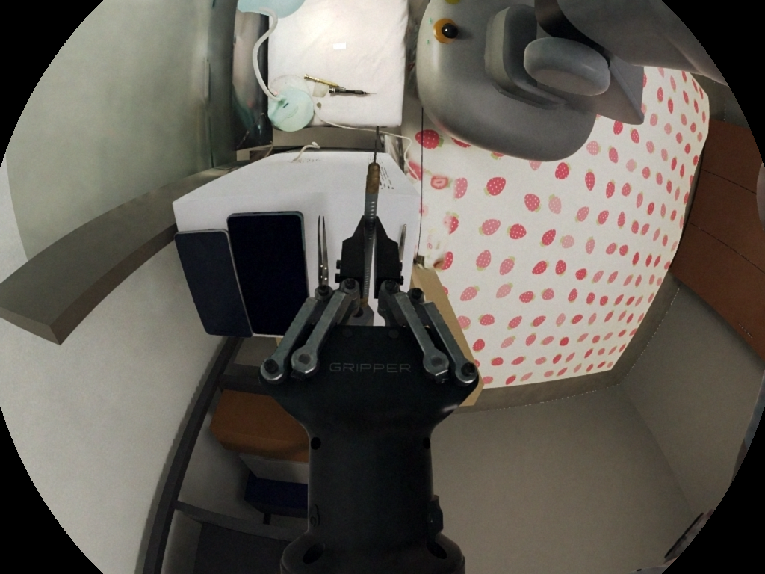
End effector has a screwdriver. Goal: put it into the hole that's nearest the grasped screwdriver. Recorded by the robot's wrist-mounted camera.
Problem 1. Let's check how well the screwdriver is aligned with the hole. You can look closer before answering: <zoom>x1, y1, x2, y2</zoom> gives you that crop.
<zoom>320, 270, 420, 370</zoom>
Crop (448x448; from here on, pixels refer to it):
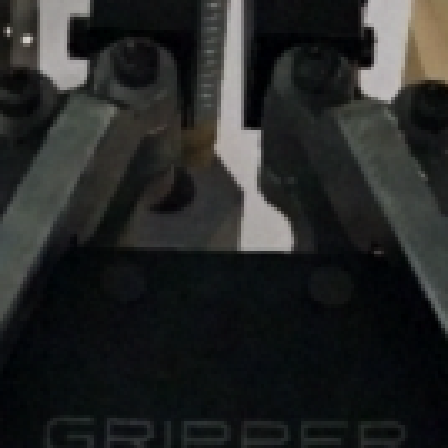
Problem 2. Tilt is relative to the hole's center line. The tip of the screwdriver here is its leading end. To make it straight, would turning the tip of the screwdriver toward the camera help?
Yes
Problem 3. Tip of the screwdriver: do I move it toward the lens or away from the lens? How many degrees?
Toward the lens, 2.6°
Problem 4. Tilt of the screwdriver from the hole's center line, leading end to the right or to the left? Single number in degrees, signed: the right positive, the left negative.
-0.4
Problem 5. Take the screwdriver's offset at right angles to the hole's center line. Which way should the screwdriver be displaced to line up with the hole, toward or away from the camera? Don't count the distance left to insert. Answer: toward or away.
away
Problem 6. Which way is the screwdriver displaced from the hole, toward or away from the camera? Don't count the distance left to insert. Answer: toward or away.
toward
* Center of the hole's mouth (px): (165, 188)
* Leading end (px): (195, 160)
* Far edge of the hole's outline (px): (166, 164)
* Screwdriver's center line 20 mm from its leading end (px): (199, 100)
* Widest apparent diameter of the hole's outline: 61 px
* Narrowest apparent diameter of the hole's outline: 48 px
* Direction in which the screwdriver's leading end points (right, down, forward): [-0.09, 0.63, 0.77]
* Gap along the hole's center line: 16.2 mm
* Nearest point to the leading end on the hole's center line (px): (166, 142)
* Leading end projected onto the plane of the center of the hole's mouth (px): (193, 205)
